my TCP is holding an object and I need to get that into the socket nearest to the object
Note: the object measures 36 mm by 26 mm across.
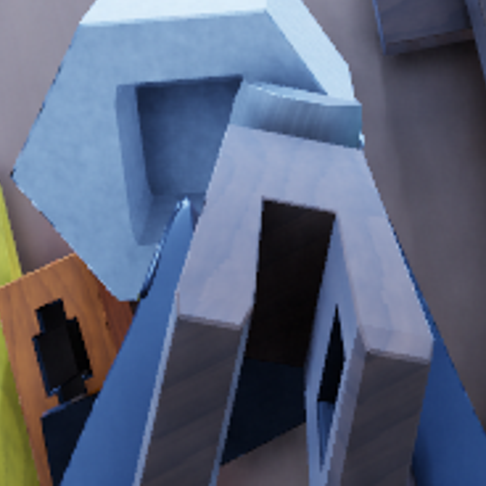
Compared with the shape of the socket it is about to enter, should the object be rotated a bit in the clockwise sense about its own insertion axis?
No
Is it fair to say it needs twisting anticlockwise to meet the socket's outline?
Yes
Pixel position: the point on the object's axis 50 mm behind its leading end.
x=283, y=295
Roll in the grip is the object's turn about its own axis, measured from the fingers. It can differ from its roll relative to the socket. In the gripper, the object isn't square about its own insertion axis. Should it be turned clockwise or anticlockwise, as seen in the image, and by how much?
anticlockwise, 13.4°
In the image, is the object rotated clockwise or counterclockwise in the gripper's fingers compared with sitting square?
clockwise
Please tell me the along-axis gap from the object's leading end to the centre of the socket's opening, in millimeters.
6.5 mm
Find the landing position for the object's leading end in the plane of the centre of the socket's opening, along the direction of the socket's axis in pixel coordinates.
x=283, y=160
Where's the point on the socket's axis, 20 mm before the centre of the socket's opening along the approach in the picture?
x=175, y=220
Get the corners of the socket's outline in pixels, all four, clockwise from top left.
x=111, y=85, x=246, y=73, x=261, y=234, x=133, y=246
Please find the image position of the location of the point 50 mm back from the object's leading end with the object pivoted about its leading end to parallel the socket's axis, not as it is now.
x=284, y=383
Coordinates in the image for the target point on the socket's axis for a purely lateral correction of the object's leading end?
x=184, y=179
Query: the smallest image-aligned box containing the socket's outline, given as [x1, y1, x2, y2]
[111, 73, 261, 246]
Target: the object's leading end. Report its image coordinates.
x=283, y=177
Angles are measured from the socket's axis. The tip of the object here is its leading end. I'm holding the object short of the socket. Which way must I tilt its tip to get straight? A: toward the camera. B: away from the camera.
A
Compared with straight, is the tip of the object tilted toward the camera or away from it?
The tip is tilted 14.3° away from the camera.
